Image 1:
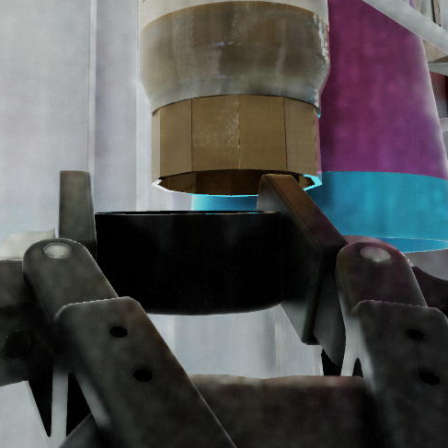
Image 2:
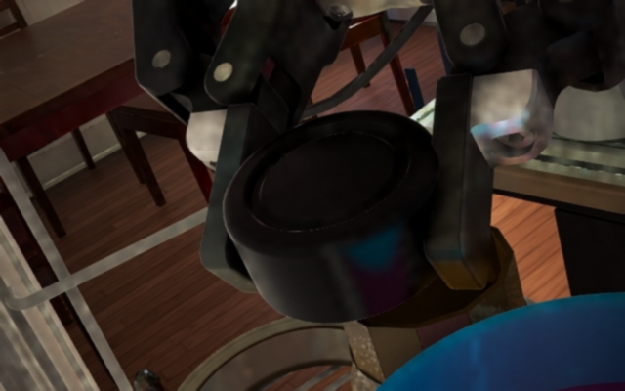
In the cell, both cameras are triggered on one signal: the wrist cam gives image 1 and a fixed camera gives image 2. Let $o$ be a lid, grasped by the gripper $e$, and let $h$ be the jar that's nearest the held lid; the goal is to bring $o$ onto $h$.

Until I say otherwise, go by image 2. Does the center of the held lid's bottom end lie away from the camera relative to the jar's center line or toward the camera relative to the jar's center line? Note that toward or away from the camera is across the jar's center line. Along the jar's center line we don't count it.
away

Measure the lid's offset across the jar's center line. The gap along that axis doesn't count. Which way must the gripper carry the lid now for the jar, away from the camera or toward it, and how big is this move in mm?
Toward the camera, 5.5 mm.

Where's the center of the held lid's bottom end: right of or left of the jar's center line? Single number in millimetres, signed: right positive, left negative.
-11.5

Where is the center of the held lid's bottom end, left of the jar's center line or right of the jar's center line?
left

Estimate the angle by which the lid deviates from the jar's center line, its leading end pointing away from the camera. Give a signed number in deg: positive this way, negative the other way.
8

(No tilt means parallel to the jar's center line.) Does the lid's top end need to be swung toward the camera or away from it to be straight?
The top end needs to be swung away from the camera.
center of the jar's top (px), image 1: [236, 185]
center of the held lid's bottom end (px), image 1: [180, 212]
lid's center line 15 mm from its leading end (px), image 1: [182, 280]
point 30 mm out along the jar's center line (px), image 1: [239, 321]
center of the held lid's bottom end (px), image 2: [353, 244]
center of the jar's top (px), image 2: [419, 266]
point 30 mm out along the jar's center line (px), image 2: [381, 139]
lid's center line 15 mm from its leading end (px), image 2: [332, 188]
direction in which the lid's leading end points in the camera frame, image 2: [0.30, 0.76, 0.58]
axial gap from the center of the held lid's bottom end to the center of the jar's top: 6.6 mm
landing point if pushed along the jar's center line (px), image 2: [362, 269]
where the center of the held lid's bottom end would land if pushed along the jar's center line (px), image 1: [180, 183]
